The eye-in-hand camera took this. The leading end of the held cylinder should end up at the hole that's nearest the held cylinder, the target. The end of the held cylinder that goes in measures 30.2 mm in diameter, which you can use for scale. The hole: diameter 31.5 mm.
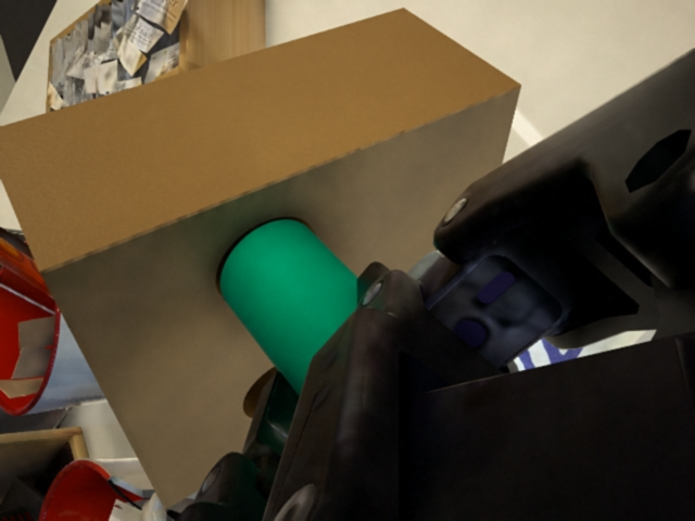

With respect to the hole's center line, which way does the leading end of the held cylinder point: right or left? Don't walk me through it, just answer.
left
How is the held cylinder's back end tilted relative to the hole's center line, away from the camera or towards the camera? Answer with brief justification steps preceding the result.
If it were straight, the held cylinder would be seen about 51° from end-on
It's seen about 50° from end-on
Its back end leans 51 - 50 = 1° towards the camera, so its leading end points away from the camera
Answer: towards
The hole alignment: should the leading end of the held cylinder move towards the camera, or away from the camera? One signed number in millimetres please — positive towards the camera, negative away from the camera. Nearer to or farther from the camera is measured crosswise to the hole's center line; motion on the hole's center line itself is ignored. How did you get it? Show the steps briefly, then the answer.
Leading end at [268, 265], hole at [268, 263]
Gap along the axis ≈ 2.4 mm
Pushed straight in, it lands at [264, 260]
Its miss has a component of 5.0 px towards the camera
Scale that way ≈ 2.29 px/mm
Offset = 5.0 / 2.29 = 2.2 mm
Answer: -2.2
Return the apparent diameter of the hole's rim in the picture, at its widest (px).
115 px
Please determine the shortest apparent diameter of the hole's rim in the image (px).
72 px
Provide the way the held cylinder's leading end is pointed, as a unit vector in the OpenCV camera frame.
[-0.59, -0.56, 0.58]
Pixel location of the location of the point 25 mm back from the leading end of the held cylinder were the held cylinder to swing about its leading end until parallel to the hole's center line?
[315, 328]
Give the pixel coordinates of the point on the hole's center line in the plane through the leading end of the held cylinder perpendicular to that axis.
[272, 268]
